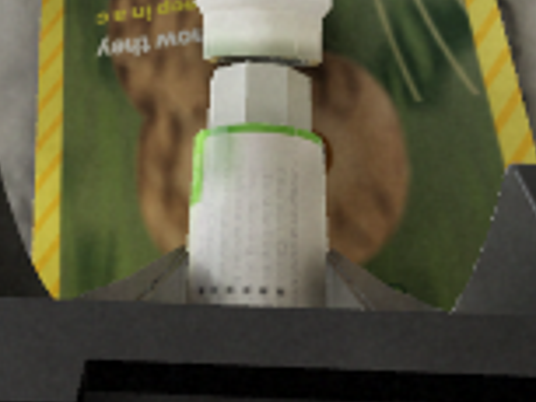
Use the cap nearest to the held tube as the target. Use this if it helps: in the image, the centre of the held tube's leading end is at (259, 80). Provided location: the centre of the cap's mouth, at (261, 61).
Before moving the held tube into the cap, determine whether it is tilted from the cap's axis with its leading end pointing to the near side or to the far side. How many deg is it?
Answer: far side, 16.0°
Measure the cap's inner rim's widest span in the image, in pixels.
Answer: 102 px
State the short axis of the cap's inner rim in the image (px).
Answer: 9 px
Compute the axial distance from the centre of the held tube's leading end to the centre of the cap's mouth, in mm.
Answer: 4.6 mm
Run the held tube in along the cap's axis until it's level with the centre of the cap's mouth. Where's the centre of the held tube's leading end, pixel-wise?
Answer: (260, 59)
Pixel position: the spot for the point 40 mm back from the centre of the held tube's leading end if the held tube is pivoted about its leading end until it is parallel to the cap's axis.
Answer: (254, 276)
